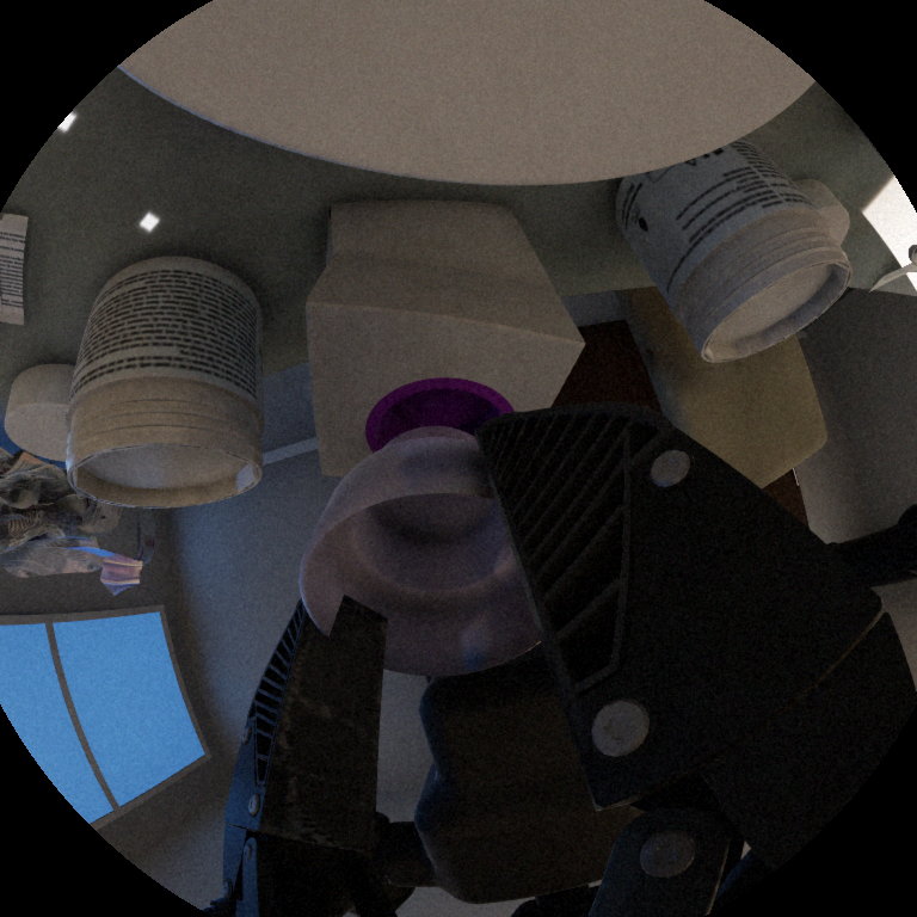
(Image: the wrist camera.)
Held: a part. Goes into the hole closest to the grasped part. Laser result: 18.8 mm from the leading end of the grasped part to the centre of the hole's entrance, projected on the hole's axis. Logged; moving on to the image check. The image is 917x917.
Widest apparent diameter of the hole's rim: 127 px
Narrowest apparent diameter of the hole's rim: 84 px
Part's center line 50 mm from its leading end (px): [438, 590]
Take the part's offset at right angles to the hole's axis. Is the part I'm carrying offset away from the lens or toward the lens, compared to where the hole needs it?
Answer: It's offset away from the lens.
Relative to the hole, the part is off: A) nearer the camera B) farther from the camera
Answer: B
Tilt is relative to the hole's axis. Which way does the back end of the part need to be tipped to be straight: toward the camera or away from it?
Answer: The back end needs to be tipped away from the camera.
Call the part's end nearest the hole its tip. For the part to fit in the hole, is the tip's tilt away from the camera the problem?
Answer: Yes
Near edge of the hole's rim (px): [441, 388]
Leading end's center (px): [434, 485]
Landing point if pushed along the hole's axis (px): [433, 443]
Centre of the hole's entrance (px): [442, 436]
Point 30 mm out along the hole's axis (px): [445, 507]
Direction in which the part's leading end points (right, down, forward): [-0.07, -0.43, 0.90]
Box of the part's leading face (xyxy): [371, 425, 498, 536]
